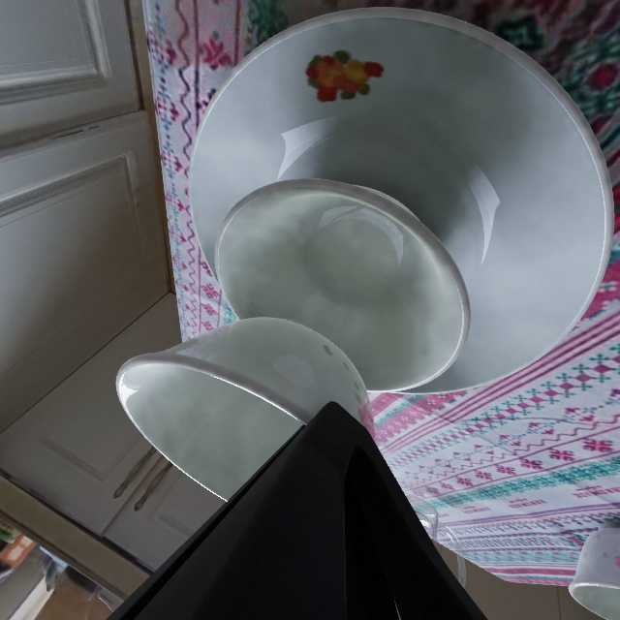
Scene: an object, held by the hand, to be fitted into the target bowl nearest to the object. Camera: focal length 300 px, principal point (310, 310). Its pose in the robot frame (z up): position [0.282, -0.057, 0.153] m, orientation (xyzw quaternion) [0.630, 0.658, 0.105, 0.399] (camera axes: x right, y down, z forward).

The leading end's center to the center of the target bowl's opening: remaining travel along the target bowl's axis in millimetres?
6 mm
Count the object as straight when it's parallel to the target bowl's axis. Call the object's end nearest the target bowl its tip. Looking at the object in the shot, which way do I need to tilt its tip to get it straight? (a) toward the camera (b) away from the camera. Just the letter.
a
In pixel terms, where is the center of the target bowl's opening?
(324, 312)
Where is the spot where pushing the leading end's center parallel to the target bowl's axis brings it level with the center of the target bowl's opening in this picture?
(304, 352)
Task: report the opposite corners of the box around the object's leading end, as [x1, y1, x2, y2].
[251, 318, 352, 398]
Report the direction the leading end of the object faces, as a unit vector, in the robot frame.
[0.08, -0.03, -1.00]
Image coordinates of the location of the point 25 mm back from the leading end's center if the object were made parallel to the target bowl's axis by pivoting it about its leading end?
(275, 404)
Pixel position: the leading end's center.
(299, 361)
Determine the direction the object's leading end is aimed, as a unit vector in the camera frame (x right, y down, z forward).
[0.37, -0.58, 0.72]
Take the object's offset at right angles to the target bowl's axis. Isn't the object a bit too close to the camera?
No
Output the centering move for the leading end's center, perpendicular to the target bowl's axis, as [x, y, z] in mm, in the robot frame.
[-30.9, 13.4, 0.0]
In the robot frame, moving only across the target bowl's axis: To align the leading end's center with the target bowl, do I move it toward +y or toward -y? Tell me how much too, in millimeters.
13 mm +y
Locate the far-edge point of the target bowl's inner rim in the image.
(294, 367)
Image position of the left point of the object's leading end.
(252, 334)
